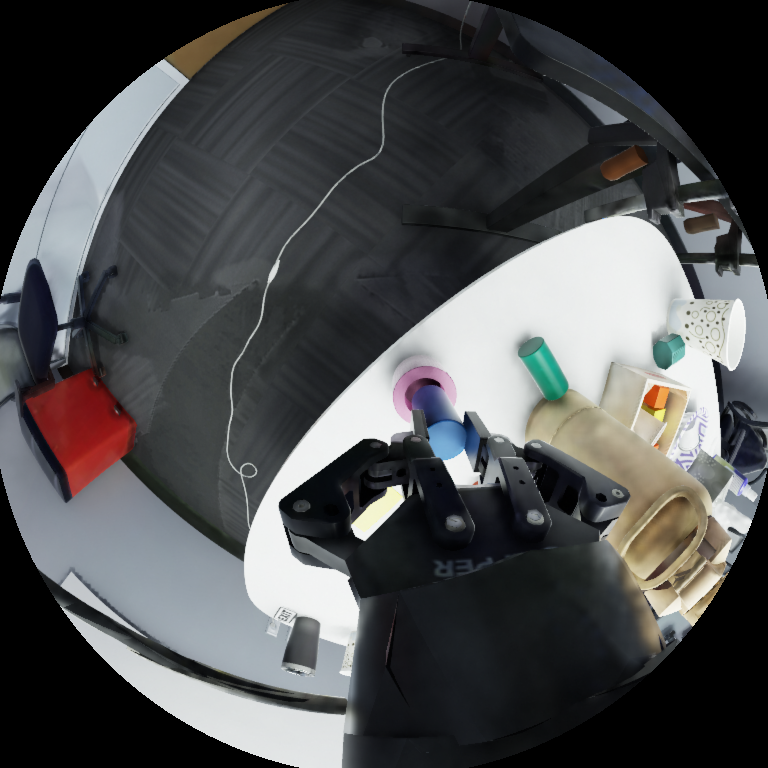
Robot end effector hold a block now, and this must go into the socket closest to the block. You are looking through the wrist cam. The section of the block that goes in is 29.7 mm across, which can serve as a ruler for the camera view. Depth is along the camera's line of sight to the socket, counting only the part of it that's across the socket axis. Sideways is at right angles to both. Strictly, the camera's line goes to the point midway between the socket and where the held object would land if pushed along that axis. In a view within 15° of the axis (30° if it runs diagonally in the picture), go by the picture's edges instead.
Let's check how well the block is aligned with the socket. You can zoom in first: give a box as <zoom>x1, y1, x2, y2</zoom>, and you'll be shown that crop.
<zoom>380, 350, 490, 460</zoom>
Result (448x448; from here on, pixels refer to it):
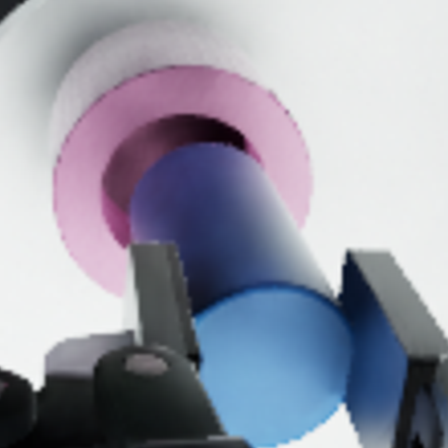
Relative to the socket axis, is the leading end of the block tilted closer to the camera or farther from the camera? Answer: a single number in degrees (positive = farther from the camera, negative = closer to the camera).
-1.5
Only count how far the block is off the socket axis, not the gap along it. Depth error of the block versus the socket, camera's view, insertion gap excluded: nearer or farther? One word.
farther
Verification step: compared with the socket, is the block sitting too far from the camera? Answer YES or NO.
YES
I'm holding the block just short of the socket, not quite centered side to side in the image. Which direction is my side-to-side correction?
Leftward.
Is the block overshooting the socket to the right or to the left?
right
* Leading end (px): [202, 210]
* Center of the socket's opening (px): [184, 194]
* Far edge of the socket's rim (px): [209, 266]
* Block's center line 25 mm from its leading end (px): [223, 266]
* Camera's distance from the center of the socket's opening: 22.0 cm
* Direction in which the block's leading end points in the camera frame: [0.01, -0.33, 0.94]
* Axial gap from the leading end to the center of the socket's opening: 3 mm
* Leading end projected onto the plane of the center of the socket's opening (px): [200, 204]
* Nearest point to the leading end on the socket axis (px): [186, 199]
